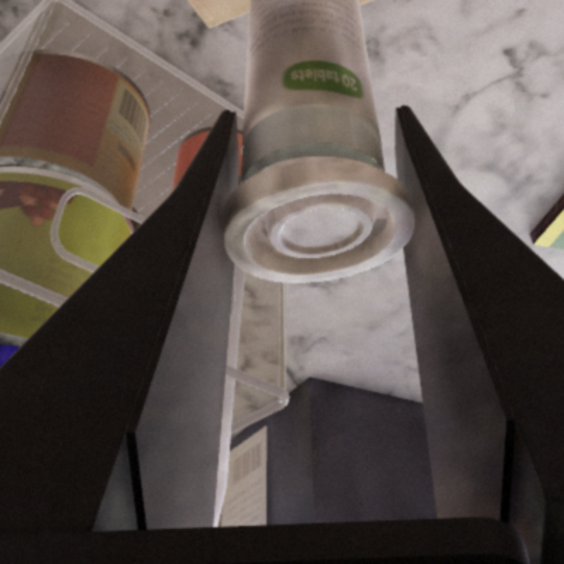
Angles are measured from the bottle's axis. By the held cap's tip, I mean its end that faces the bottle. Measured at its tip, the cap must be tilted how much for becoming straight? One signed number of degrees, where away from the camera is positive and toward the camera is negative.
+3°

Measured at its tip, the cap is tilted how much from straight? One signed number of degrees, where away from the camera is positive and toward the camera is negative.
-3°

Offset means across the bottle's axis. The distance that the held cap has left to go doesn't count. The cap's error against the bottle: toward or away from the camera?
Toward

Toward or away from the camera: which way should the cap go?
Away from the camera

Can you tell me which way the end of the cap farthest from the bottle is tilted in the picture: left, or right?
Left

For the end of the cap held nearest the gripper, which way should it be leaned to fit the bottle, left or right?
right

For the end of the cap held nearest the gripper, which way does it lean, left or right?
left
